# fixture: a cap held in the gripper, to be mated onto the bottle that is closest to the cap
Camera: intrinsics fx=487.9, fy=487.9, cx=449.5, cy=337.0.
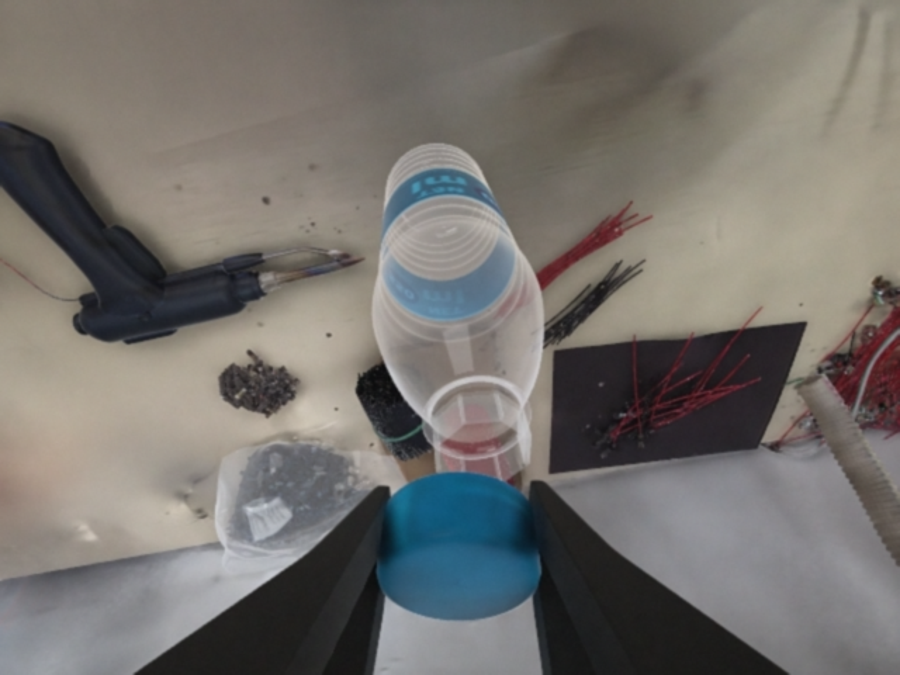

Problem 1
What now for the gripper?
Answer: Swing the cap's rear end 5° to the right, pivoting on its leading end. Shift the cap 8.1 mm to the right and 5.7 mm away from the viewer. Then slide it straight on.
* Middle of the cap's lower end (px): [458, 519]
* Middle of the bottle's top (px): [482, 454]
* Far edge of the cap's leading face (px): [465, 561]
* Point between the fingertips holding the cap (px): [458, 505]
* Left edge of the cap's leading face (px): [384, 524]
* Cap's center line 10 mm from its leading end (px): [458, 563]
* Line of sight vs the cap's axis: 56°
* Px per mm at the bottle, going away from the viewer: 2.6
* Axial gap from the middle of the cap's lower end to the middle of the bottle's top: 22.5 mm
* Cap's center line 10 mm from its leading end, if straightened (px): [462, 563]
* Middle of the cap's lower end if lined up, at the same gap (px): [496, 530]
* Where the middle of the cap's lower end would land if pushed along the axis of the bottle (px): [449, 443]
